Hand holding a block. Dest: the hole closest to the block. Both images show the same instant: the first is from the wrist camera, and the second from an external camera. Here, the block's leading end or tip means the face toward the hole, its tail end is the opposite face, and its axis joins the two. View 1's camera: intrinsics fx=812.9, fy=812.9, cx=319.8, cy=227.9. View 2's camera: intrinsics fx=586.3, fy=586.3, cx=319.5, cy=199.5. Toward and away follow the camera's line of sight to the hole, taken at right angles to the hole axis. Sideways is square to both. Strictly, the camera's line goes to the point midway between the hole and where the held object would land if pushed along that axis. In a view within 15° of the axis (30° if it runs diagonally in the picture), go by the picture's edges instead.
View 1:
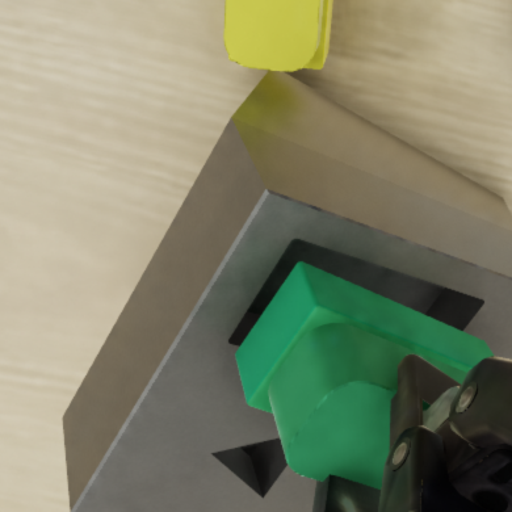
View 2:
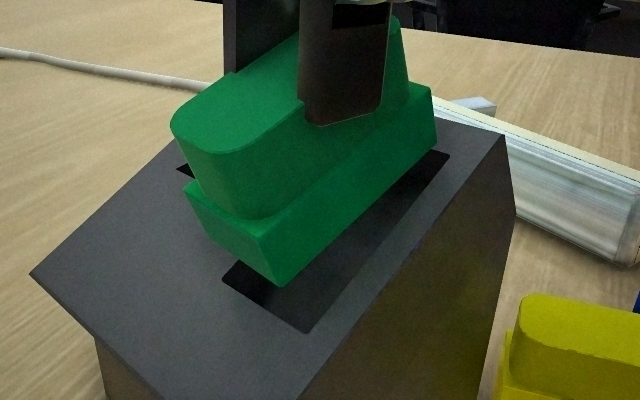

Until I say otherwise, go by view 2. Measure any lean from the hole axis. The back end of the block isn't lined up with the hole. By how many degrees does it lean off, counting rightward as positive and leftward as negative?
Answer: +6°

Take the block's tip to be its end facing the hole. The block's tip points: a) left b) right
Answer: a

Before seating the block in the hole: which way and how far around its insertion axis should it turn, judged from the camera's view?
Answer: counterclockwise 3°

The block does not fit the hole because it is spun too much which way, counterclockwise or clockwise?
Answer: clockwise

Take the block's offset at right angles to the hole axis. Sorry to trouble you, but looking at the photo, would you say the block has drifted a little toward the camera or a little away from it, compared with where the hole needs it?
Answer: away

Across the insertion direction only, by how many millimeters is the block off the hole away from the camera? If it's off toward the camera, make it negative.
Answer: +2.7 mm
